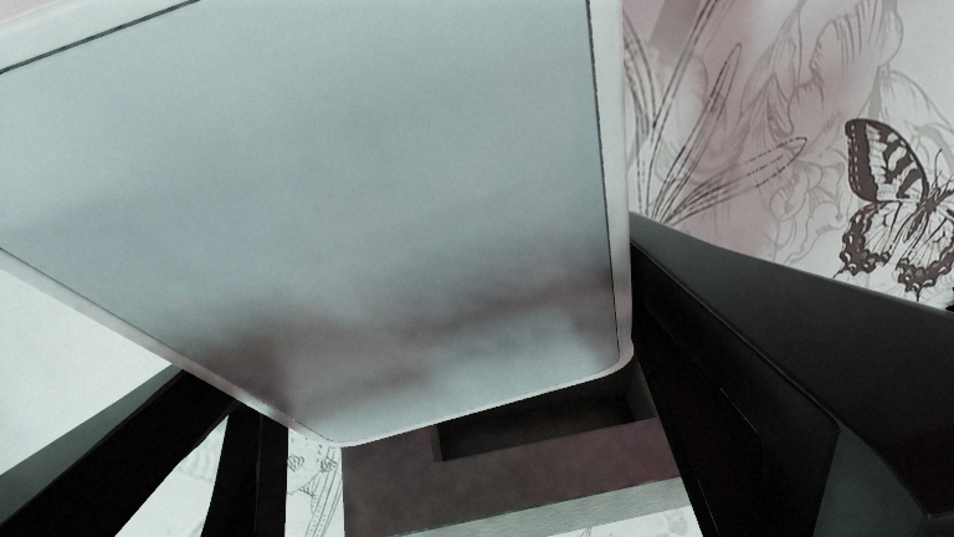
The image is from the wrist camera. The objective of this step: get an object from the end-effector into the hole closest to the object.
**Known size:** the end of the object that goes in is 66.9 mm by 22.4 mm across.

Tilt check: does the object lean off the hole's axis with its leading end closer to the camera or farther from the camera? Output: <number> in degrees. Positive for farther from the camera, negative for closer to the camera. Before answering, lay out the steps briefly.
Leading end at (469, 365)
50 mm back along its center line: (387, 243)
If it were straight, that would be at (445, 214)
The difference has a component of 22.5 px closer to the camera
At about 5.12 px/mm, that's 22.5 / 5.12 = 4.4 mm
Its rear end leans asin(4.4 / 50) = 5° that way, so its leading end points farther from the camera
Answer: 5

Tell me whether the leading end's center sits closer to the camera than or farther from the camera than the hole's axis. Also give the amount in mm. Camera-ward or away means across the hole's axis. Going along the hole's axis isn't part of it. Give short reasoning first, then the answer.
Leading end at (469, 365), hole at (543, 400)
Gap along the axis ≈ 43.8 mm
Pushed straight in, it lands at (481, 436)
Its miss has a component of 34.6 px closer to the camera
Scale that way ≈ 3.36 px/mm
Offset = 34.6 / 3.36 = 10.3 mm
Answer: closer, 10.3 mm

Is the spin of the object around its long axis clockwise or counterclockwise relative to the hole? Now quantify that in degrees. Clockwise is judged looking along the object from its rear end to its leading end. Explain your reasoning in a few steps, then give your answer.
Across its leading end, its midline runs from (342, 402) to (603, 327)
Matched to the hole, that would run from (342, 401) to (603, 327)
So it's rolled about 0°
Answer: 0 deg

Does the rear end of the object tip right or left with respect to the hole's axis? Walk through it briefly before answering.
Leading end at (469, 365)
50 mm back along its center line: (387, 243)
If it were straight, that would be at (445, 214)
The difference has a component of 57.2 px left
At about 6.63 px/mm, that's 57.2 / 6.63 = 8.6 mm
Its rear end leans asin(8.6 / 50) = 10° that way, so its leading end points right
Answer: left

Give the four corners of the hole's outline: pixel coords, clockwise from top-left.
(423, 387), (641, 343), (670, 414), (434, 463)

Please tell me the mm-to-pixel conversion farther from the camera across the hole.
3.3

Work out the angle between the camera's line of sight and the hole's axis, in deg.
24 deg

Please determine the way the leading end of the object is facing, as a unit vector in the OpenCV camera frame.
[0.24, 0.50, 0.83]

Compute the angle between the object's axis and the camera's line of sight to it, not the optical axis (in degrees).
26 deg
